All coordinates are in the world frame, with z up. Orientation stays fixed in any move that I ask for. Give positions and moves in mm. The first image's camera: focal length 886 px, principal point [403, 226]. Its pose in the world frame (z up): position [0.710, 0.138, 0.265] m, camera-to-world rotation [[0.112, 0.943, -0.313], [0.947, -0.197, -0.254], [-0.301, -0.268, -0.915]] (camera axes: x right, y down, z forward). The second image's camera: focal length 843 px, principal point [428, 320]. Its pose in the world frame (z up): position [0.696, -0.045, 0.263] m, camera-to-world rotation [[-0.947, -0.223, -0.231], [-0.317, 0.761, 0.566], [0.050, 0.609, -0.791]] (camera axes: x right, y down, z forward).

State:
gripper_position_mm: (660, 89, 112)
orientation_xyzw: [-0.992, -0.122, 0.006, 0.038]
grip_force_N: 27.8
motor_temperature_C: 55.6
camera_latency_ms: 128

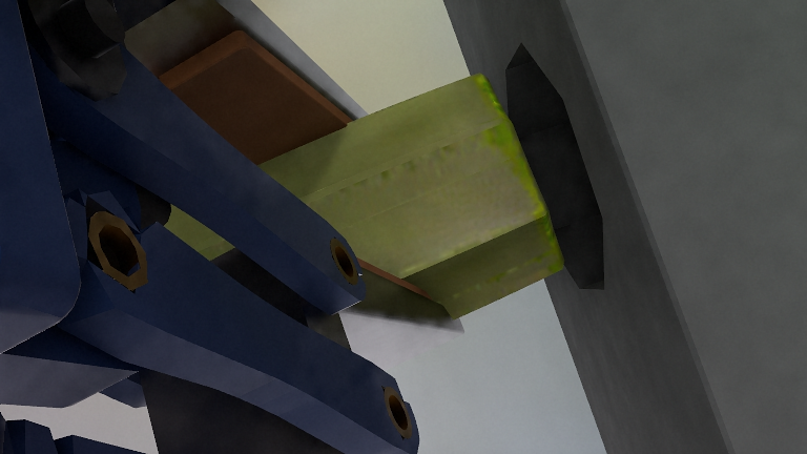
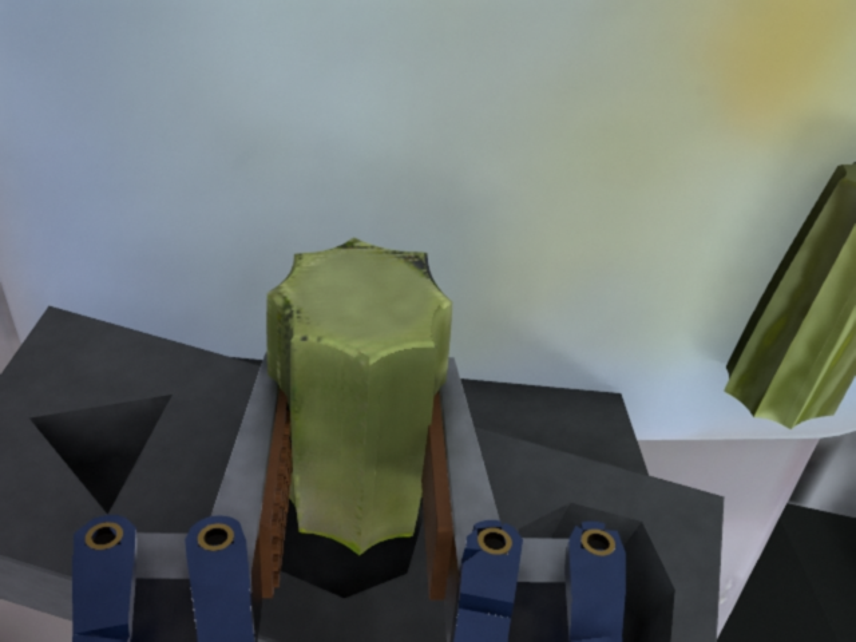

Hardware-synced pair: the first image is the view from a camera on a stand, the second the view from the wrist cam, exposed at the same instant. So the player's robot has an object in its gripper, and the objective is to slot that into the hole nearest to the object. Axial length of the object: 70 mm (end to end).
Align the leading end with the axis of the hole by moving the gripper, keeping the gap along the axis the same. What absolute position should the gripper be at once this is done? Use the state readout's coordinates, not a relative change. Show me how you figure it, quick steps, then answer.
Now at (660, 89, 112)
Move by (3, 2, 4)
x: 660 + 3 = 663
y: 89 + 2 = 91
z: 112 + 4 = 116
Final answer: (663, 91, 116)
